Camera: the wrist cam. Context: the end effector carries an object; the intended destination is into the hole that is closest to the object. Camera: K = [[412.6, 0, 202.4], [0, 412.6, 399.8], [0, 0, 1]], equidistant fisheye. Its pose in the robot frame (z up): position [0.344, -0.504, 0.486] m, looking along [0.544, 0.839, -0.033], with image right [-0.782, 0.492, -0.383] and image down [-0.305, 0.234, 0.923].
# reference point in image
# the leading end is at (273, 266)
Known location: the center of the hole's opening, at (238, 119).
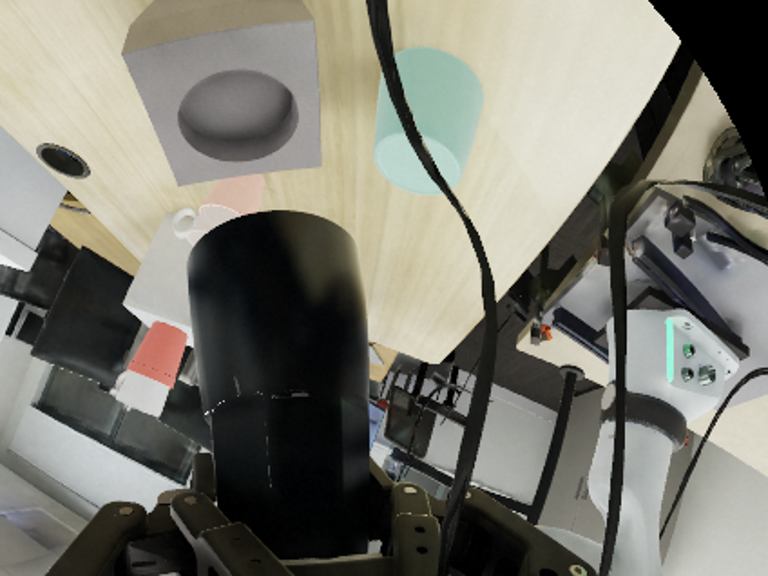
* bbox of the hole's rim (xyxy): [177, 69, 298, 162]
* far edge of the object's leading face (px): (276, 308)
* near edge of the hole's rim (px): (229, 70)
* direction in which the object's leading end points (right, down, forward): [-0.01, -0.96, 0.28]
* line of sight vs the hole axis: 35°
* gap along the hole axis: 131 mm
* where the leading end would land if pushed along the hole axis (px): (248, 104)

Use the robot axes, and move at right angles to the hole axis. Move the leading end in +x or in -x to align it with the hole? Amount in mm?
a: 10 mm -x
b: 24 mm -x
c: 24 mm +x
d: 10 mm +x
d

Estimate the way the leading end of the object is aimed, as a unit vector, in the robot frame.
[0.45, 0.01, -0.89]

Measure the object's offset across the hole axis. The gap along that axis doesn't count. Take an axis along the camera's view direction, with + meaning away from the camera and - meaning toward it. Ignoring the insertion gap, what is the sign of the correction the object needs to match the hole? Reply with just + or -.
+

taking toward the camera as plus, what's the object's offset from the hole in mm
+11 mm

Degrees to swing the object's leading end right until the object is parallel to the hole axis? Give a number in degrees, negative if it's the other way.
-1

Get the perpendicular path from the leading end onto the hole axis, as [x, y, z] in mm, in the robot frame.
[9.5, 8.1, 5.0]

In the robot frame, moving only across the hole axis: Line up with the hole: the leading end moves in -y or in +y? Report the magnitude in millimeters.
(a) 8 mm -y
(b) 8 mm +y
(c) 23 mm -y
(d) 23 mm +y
b

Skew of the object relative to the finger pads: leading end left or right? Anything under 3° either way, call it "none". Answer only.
none
